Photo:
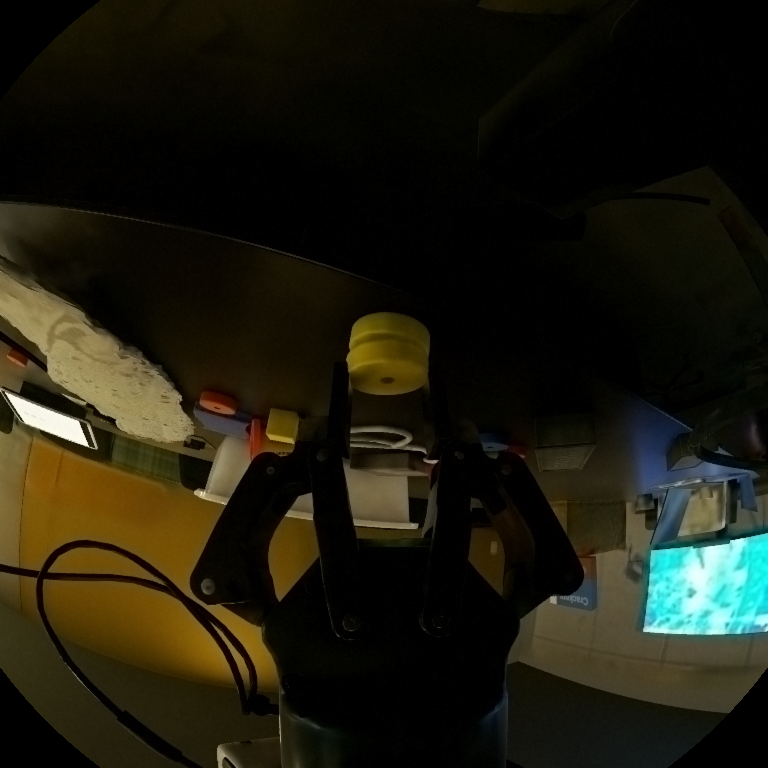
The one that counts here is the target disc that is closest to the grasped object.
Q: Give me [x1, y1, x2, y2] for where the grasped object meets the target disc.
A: [290, 290, 450, 450]
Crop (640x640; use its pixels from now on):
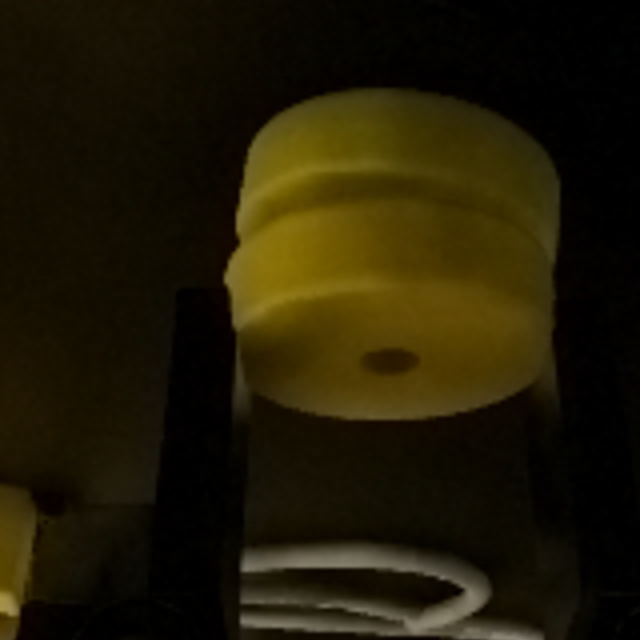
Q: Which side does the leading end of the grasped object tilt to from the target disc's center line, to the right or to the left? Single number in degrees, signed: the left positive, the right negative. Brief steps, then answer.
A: Leading end at (388, 273)
10 mm back along its center line: (390, 355)
If it were straight, that would be at (379, 355)
The difference has a component of 11.0 px to the right
At about 9.25 px/mm, that's 11.0 / 9.25 = 1.2 mm
Its tail end leans asin(1.2 / 10) = 7° that way, so its leading end points to the left
=> +7
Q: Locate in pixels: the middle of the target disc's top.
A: (394, 255)
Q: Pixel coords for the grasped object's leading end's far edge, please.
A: (381, 341)
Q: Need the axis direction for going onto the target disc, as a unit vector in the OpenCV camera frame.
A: [0.10, -0.92, 0.38]
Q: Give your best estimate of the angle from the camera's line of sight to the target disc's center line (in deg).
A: 62 degrees
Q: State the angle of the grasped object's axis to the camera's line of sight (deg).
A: 62 degrees
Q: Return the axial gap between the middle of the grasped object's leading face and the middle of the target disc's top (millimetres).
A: 2.4 mm
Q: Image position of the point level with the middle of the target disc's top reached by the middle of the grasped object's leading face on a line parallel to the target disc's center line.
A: (390, 254)
